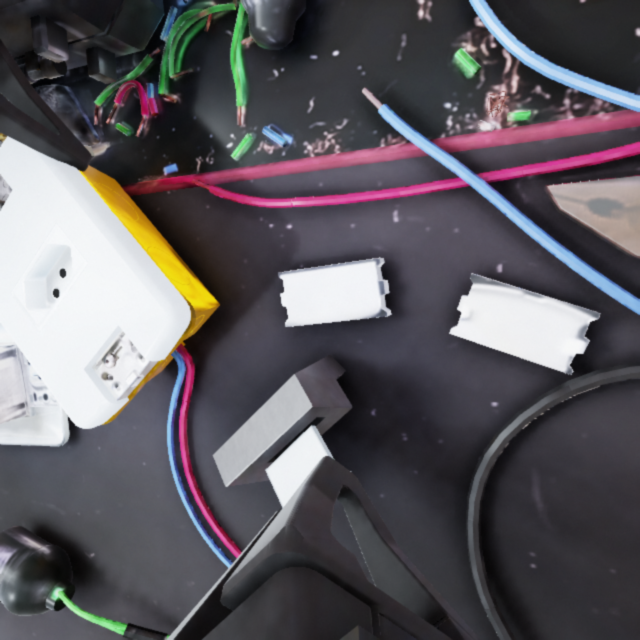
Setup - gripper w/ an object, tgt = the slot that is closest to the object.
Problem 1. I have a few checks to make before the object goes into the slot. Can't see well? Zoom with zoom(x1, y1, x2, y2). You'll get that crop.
zoom(210, 370, 370, 530)
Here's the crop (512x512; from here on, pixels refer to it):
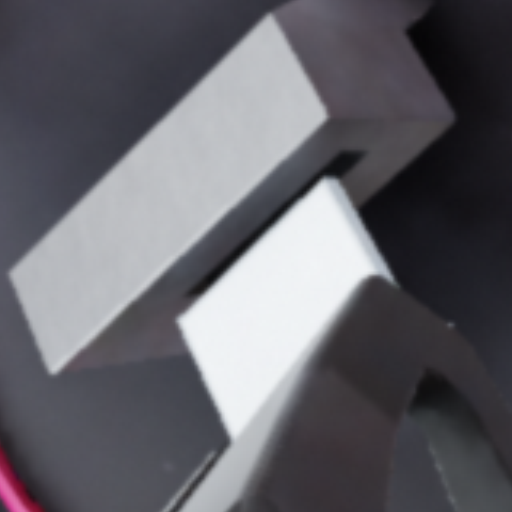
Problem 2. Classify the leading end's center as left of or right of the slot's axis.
Left
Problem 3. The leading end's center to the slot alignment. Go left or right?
Right
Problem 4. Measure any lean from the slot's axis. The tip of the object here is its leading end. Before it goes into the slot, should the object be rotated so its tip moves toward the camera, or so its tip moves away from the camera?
It should be rotated so its tip moves toward the camera.
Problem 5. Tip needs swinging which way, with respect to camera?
Toward the camera.
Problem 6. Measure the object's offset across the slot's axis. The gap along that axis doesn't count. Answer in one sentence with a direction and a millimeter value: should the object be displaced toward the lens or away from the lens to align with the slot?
It should be displaced 6.6 mm away from the lens.
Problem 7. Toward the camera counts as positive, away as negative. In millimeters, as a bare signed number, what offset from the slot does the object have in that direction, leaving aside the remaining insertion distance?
6.6
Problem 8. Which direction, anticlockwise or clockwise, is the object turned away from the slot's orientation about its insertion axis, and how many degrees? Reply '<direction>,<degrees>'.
clockwise,3
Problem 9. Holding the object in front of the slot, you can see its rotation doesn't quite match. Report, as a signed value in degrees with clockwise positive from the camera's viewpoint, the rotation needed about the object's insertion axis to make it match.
-3 degrees
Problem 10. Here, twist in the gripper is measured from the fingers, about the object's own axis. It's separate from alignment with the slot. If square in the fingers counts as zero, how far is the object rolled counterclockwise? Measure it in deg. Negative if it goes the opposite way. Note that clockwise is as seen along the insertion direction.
1
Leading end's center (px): (255, 250)
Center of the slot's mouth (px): (275, 225)
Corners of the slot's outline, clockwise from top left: (182, 296), (340, 151), (370, 151), (214, 293)
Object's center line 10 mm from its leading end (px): (292, 322)
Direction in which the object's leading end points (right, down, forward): [-0.46, -0.68, 0.57]
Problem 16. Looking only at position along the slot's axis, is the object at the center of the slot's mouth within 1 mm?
No
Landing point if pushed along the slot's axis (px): (241, 222)
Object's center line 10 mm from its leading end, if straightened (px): (292, 325)
